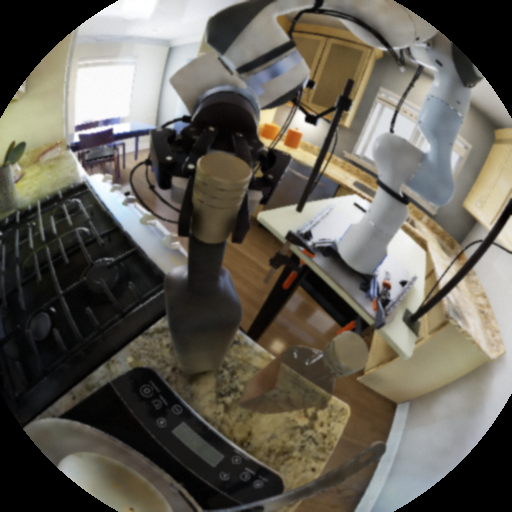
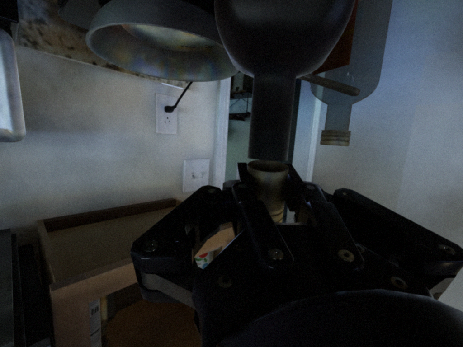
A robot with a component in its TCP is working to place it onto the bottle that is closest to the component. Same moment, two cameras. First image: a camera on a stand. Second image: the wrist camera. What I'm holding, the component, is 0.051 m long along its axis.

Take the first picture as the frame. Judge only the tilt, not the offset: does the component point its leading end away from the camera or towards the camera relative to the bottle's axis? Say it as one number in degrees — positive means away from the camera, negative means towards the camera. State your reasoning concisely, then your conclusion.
Leading end at [210, 227]
50 mm back along its center line: [225, 166]
If it were straight, that would be at [222, 160]
The difference has a component of 4.9 px towards the camera
At about 0.54 px/mm, that's 4.9 / 0.54 = 9.1 mm
Its rear end leans asin(9.1 / 50) = 10° that way, so its leading end points away from the camera
So: 10
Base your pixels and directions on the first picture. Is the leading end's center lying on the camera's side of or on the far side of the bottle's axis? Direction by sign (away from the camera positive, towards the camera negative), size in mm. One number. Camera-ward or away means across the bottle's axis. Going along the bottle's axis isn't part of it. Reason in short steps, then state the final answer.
The first picture: leading end at [210, 227], bottle at [208, 232]
The second picture: leading end at [267, 165], bottle at [267, 158]
Let g be the gap along the axis, d the offset away from the first picture's camera, and s the offset to the right in the first picture
s ≈ 0.8 mm
In the first picture it looks 4.0 mm out along the axis: 0.79 g + 0.62 d = 4.0
In the second picture it looks 4.7 mm out along the axis: 1.0 g + 0.07 d - 0.02 s = 4.7
Solving: g = 4.7 mm, d = 0.5 mm
So: 0.5
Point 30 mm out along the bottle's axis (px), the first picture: [214, 196]
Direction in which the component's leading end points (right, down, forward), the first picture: [-0.31, 0.56, 0.77]
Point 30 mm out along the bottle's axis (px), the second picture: [263, 198]
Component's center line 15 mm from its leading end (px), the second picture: [265, 184]
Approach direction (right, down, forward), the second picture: [0.07, -0.99, -0.15]
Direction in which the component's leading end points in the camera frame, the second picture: [0.04, -0.94, -0.33]
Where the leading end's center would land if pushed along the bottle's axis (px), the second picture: [268, 159]
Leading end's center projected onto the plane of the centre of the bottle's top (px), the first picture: [209, 232]
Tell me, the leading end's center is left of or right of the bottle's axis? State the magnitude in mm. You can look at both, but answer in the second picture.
1.0 mm right
